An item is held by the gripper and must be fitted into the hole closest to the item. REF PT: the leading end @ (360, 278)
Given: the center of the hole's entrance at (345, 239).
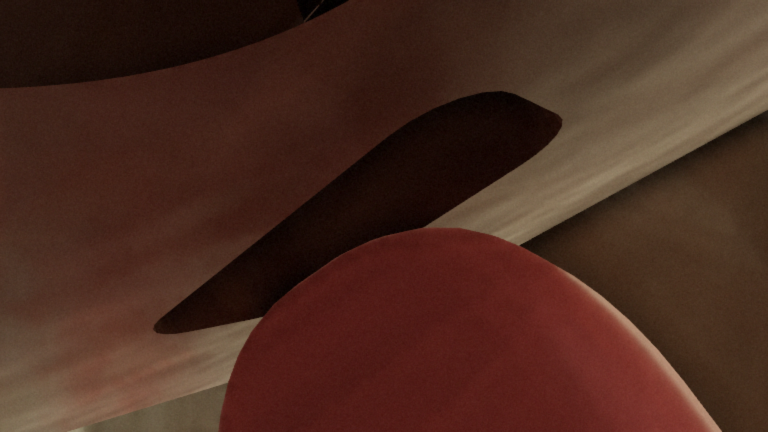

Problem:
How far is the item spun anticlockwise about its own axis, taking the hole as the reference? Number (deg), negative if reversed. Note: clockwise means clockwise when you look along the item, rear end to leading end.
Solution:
-10
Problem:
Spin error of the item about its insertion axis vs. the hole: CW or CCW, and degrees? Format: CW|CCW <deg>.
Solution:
CW 10
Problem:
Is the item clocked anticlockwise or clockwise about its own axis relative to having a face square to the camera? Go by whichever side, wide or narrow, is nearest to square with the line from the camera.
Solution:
anticlockwise
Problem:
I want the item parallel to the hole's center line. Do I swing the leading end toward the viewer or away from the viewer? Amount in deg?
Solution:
10 degrees toward
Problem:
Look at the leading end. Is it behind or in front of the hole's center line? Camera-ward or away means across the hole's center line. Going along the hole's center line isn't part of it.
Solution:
behind
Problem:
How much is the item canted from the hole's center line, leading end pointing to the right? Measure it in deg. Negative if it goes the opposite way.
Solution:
0
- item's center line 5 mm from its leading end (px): (382, 330)
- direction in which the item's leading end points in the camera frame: [-0.38, -0.81, 0.45]
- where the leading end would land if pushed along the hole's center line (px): (352, 257)
